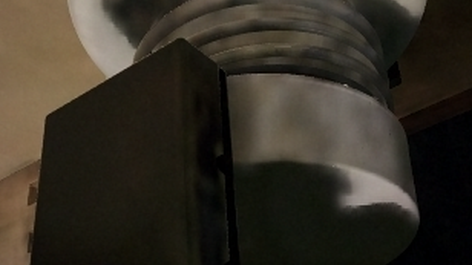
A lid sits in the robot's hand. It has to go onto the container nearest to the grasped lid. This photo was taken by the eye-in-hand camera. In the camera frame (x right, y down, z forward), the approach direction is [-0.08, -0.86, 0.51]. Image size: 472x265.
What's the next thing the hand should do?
Shift the lid 1.6 mm right and 1.8 mm to the far side. Then slide it straight on.
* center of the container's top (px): (265, 145)
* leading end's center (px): (255, 168)
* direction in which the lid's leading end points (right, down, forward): [-0.07, -0.87, 0.49]
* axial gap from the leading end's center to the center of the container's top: 4.6 mm
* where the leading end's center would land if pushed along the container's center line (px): (253, 139)
